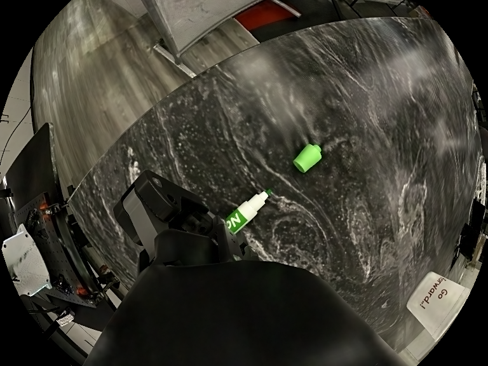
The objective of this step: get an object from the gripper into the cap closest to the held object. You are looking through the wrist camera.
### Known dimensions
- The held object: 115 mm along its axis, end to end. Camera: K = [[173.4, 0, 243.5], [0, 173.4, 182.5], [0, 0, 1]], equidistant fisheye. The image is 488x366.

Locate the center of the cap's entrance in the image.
[298, 166]
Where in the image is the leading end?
[270, 190]
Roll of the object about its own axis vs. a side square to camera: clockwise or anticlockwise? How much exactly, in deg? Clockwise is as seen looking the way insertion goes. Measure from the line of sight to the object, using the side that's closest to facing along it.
Can't tell exactly from this view: probably between 43.0 deg clockwise and 17.0 deg anticlockwise. A closer look or another angle would help.
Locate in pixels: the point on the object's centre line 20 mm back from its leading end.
[254, 204]
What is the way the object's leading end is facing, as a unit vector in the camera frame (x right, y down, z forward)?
[0.73, -0.68, 0.04]
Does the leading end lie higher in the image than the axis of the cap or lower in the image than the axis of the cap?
higher
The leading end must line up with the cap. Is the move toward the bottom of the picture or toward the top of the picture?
down
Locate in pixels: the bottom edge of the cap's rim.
[303, 171]
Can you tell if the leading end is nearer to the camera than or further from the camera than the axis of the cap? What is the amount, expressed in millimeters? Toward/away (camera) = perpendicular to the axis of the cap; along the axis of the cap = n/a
Unclear from this view: probably between 5.0 mm nearer and 11.0 mm further. I'd look again from closer, or from another side.
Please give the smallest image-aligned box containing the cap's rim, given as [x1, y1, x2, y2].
[294, 161, 303, 171]
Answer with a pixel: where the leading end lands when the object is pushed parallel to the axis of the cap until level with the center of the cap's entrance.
[296, 165]
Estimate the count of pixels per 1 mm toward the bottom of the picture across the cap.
1.1
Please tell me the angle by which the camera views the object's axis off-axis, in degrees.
82.7
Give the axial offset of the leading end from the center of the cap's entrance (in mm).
34.8
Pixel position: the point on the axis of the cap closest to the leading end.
[272, 192]
